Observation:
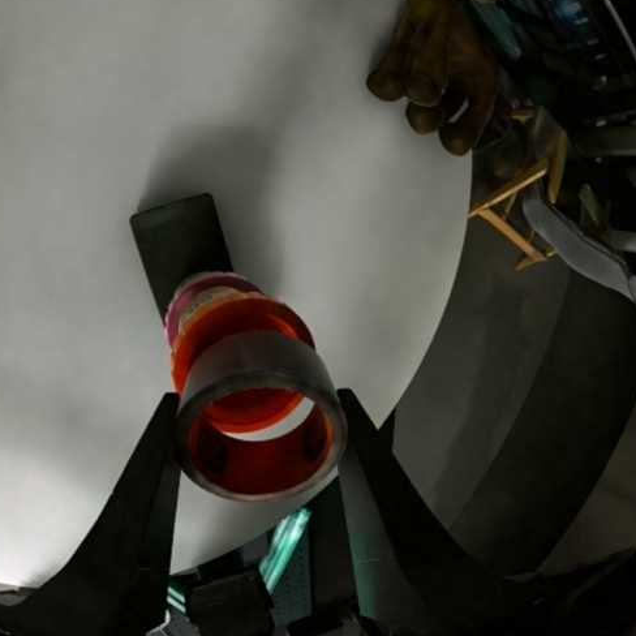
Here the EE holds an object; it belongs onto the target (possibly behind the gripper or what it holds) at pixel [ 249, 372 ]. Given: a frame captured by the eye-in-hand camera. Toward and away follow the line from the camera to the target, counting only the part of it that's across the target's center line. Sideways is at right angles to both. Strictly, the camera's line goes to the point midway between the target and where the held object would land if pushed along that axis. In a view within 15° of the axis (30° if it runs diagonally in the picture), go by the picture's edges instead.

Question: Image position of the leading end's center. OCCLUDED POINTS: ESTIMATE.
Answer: (257, 395)

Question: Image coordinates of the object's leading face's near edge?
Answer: (221, 337)

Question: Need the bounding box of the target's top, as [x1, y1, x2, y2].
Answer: [173, 299, 316, 434]

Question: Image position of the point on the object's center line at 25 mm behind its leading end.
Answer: (261, 446)

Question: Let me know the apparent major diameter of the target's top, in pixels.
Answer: 148 px

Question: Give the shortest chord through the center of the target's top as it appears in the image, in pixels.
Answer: 130 px

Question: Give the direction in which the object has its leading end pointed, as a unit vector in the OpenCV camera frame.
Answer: [-0.03, -0.26, 0.97]

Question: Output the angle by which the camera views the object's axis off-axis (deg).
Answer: 32.9 degrees

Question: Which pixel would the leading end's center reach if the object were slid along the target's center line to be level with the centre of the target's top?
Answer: (251, 386)

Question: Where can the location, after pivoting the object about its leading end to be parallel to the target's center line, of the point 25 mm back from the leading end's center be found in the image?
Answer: (285, 438)

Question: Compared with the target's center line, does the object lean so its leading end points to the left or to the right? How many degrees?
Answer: right, 14.7 degrees

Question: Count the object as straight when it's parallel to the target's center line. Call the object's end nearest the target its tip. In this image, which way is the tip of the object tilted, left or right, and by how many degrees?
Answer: Right, 14.7 degrees

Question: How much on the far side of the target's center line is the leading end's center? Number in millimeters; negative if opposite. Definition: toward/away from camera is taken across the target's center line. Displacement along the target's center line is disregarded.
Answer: 4.9
